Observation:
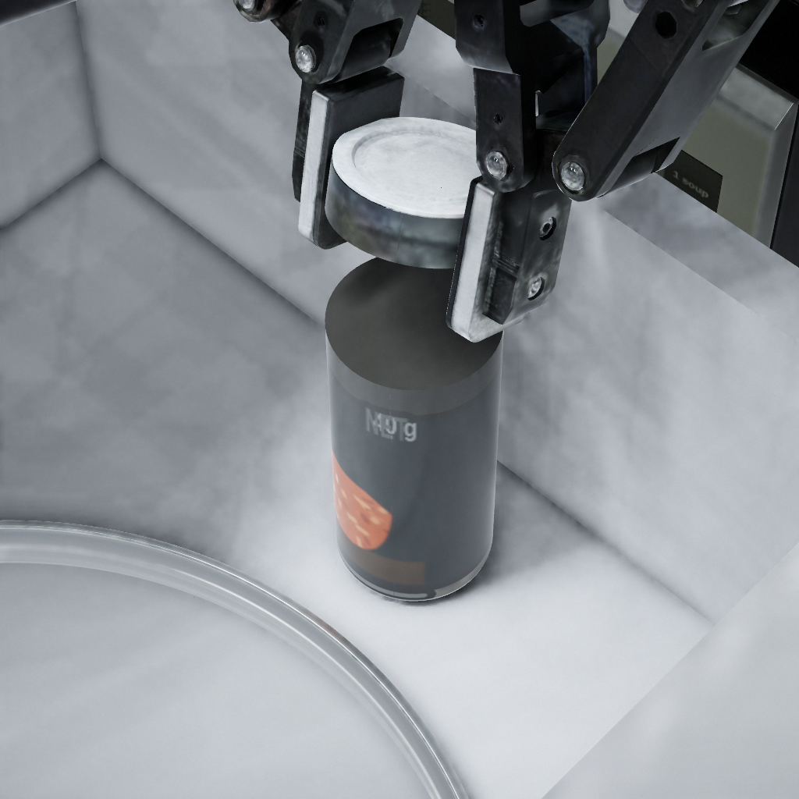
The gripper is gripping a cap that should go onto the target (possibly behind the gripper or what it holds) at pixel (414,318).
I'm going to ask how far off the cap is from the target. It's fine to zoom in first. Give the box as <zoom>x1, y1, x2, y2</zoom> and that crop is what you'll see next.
<zoom>190, 0, 610, 420</zoom>
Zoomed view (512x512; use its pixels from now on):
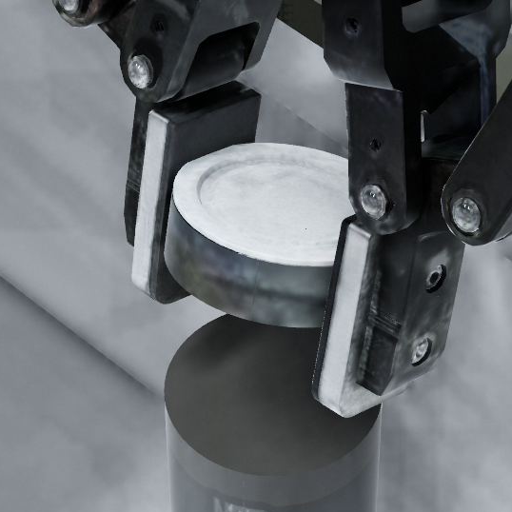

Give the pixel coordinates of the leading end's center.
(279, 264)

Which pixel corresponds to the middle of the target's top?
(273, 388)

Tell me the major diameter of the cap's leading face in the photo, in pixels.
233

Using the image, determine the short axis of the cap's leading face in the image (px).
117

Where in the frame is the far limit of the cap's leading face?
(275, 207)

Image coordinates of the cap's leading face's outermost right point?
(394, 278)

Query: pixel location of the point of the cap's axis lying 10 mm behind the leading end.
(288, 214)

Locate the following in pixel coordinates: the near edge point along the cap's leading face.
(285, 326)

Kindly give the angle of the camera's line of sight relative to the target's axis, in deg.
39

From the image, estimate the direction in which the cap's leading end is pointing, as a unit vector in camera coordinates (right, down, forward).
[-0.13, 0.81, 0.57]

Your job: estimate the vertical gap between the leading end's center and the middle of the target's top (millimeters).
34.6

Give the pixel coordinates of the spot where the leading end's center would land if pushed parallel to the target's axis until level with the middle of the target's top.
(279, 389)

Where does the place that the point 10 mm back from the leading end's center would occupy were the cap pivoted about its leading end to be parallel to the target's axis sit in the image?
(280, 225)

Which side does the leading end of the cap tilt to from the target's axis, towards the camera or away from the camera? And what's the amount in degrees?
18° towards

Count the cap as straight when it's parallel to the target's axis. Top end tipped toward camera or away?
away

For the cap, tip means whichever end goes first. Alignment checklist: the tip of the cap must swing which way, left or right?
right

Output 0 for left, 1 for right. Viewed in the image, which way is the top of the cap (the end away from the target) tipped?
1
